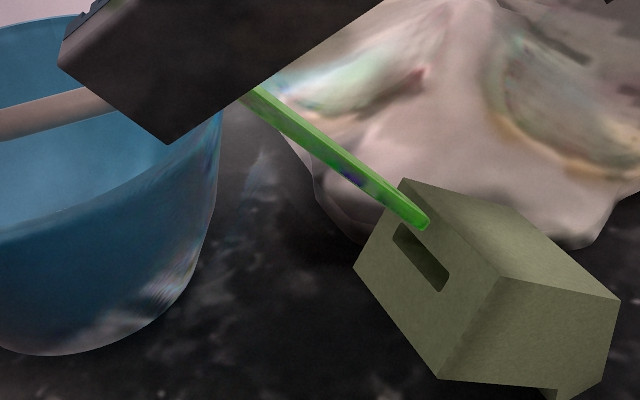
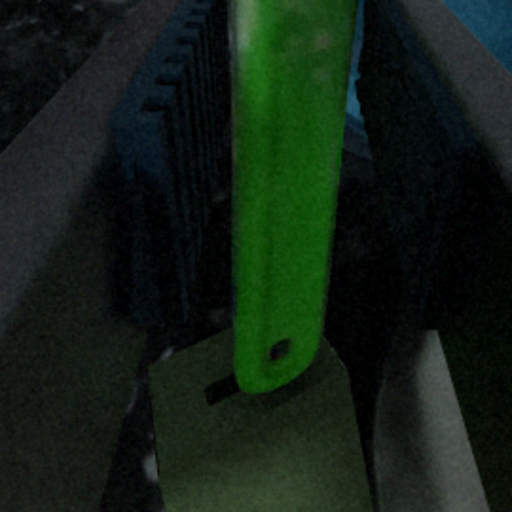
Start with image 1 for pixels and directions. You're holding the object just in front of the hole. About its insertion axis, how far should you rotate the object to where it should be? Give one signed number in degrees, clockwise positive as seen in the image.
+3.3°
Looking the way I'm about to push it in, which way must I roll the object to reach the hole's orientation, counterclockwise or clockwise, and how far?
Clockwise, 3.3°.
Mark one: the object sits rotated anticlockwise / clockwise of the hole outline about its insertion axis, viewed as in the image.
anticlockwise
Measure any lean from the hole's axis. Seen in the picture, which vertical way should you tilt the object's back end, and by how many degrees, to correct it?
Down, 17.3°
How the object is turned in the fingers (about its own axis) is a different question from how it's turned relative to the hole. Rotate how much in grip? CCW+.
-26.5°
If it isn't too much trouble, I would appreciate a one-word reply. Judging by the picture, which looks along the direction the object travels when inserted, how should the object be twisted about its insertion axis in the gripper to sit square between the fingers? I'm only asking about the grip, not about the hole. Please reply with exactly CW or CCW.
CW
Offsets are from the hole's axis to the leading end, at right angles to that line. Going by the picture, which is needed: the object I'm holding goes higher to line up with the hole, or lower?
lower
